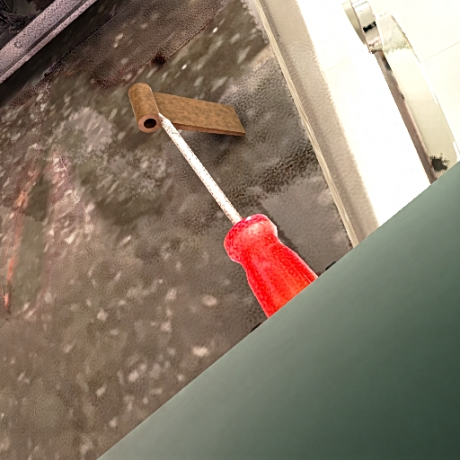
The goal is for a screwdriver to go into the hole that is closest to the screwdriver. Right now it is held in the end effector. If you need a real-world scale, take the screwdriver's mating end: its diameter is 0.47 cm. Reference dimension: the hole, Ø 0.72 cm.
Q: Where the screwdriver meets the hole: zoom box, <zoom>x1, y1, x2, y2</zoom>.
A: <zoom>110, 60, 210, 160</zoom>
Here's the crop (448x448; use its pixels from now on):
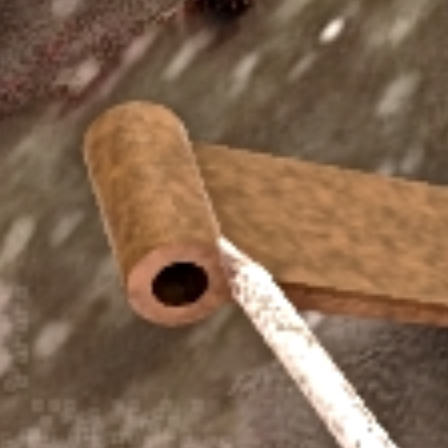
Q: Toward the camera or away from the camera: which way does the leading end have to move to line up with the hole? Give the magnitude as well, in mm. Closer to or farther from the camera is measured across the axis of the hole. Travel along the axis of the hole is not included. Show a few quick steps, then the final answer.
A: Leading end at (220, 242), hole at (180, 284)
Gap along the axis ≈ 1.4 mm
Pushed straight in, it lands at (217, 235)
Its miss has a component of 36.0 px toward the camera
Scale that way ≈ 6.15 px/mm
Offset = 36.0 / 6.15 = 5.9 mm
Final answer: Away, 5.9 mm
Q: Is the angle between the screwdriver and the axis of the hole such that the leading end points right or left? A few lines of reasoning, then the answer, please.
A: Leading end at (220, 242)
30 mm back along its center line: (327, 392)
If it were straight, that would be at (281, 421)
The difference has a component of 52.5 px right
At about 8.72 px/mm, that's 52.5 / 8.72 = 6.0 mm
Its tail end leans asin(6.0 / 30) = 12° that way, so its leading end points left
Final answer: Left
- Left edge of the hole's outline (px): (151, 293)
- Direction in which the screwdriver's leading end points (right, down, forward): [-0.50, -0.71, 0.51]
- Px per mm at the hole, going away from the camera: 6.0
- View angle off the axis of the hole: 44 degrees
